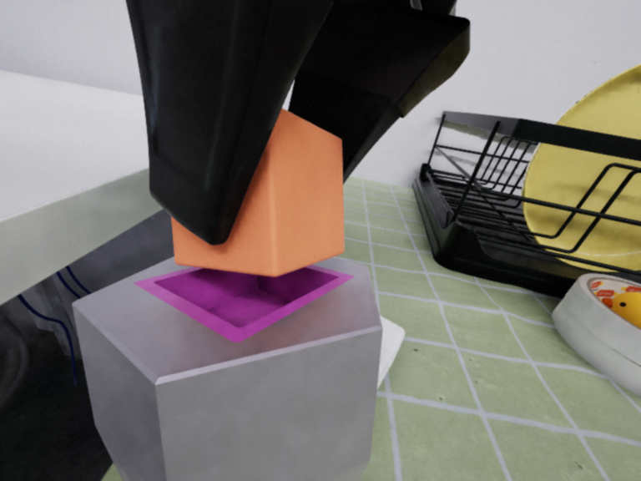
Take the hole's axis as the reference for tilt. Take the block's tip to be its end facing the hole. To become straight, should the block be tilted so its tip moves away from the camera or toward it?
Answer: It should be tilted so its tip moves away from the camera.
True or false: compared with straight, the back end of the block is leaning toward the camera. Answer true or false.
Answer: false
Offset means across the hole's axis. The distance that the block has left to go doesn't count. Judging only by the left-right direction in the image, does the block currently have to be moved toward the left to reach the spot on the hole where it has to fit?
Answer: Yes
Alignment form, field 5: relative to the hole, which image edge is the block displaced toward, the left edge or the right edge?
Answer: Right edge
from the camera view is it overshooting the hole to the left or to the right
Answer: to the right
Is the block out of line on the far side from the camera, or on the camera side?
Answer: On the far side from the camera, 1 mm.
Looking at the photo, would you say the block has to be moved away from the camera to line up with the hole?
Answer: No
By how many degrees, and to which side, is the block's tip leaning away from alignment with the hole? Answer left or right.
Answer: 2 degrees, right
